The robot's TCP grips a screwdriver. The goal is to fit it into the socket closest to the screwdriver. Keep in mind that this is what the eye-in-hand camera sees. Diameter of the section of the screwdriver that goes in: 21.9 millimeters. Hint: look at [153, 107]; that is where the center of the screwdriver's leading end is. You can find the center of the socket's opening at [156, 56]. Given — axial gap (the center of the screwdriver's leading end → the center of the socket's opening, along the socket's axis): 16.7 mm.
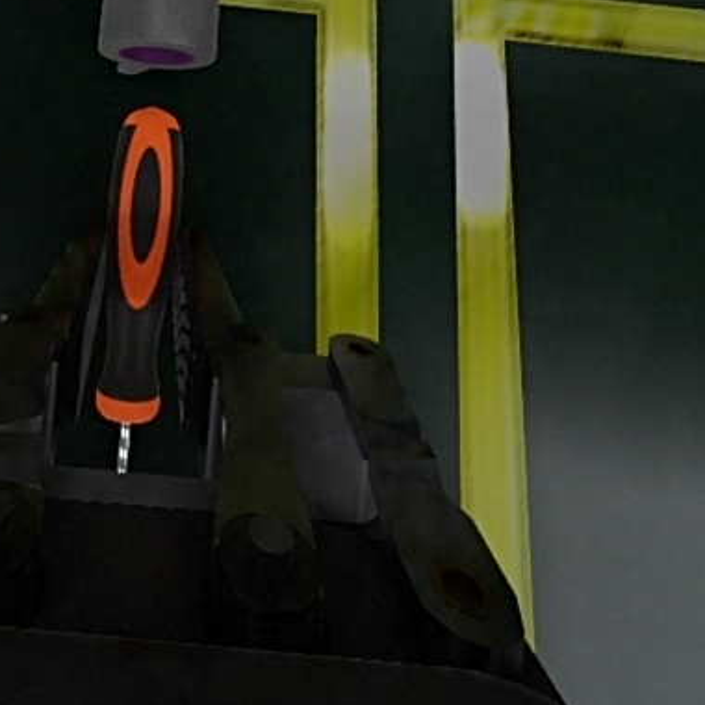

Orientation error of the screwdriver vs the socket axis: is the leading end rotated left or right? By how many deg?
0°

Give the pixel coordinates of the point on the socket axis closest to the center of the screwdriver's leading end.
[152, 106]

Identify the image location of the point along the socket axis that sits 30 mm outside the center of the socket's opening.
[148, 148]

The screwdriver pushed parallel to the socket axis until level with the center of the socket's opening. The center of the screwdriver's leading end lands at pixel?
[157, 57]

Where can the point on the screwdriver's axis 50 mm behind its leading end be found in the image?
[138, 270]

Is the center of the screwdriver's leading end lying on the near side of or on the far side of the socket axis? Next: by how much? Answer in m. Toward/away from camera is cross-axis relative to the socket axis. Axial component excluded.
Can't tell exactly from this view: probably between 0.002 m to the near side and 0.010 m to the far side. A closer look or another angle would help.

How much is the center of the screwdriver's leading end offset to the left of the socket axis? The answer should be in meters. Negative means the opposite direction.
0.000
